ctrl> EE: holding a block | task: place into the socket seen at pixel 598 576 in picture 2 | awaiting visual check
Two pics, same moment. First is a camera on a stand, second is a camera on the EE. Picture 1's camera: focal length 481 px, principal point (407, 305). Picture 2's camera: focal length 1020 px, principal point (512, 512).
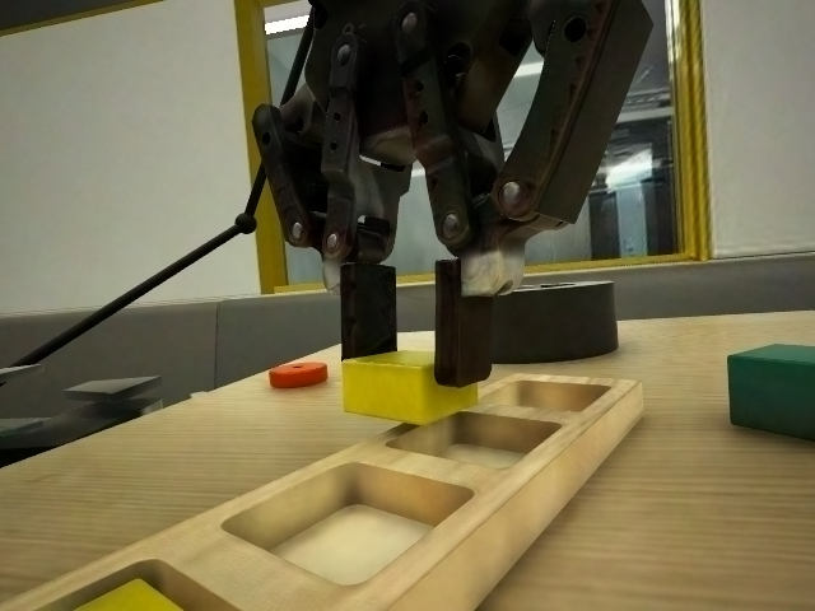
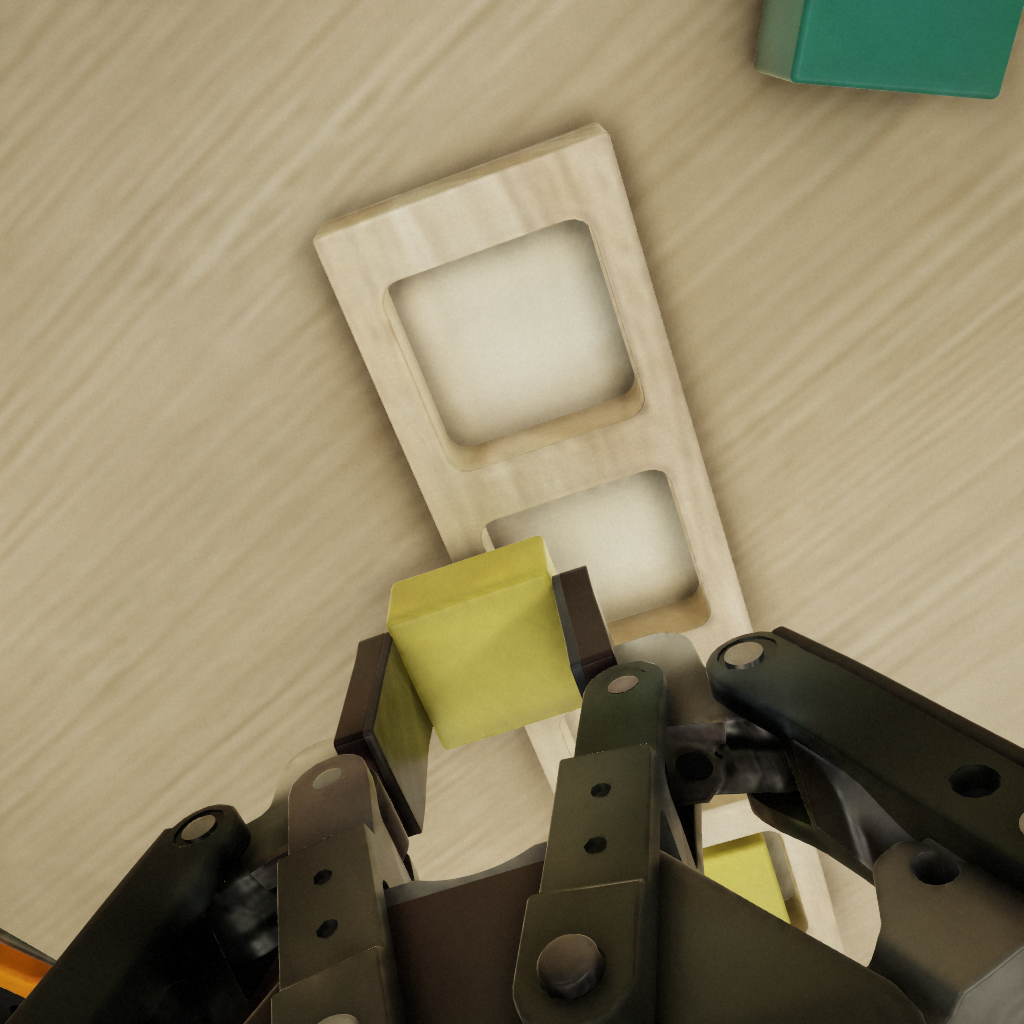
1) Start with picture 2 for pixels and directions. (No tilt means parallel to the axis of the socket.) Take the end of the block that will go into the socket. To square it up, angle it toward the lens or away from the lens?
Toward the lens

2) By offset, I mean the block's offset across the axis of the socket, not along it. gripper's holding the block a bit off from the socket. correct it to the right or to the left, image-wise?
to the right

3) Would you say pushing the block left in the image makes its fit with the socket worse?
Yes

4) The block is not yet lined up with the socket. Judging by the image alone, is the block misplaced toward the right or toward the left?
Toward the left

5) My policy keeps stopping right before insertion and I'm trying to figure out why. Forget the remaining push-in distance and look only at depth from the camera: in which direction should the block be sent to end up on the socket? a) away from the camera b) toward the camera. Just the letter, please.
b

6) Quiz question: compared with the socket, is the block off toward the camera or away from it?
Away from it
